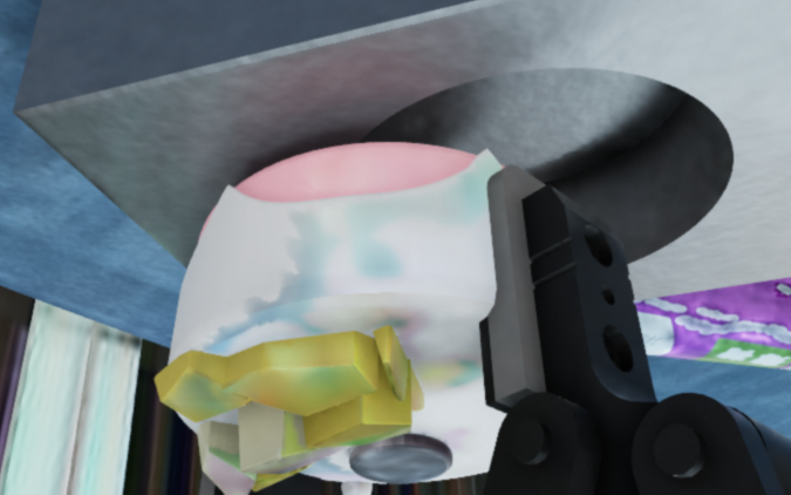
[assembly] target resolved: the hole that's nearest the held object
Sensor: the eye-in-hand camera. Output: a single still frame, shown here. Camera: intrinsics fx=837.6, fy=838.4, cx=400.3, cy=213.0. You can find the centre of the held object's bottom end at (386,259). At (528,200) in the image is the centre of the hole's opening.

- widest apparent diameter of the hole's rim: 403 px
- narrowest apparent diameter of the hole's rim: 214 px
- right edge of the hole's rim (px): (728,183)
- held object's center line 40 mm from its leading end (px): (387,474)
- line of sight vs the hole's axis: 58.1 degrees
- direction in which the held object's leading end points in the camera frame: [-0.01, -0.80, 0.60]
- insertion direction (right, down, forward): [-0.04, -0.85, 0.53]
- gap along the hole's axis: 8 mm
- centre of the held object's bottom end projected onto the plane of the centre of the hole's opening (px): (385,222)
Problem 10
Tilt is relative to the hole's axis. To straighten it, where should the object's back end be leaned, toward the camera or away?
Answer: It should be leaned away from the camera.
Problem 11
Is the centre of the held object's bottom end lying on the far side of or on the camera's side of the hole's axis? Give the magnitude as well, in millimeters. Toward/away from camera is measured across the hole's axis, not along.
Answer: far side, 4 mm
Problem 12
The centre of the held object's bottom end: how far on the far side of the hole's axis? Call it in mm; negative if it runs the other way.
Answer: 4
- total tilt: 5.3 degrees
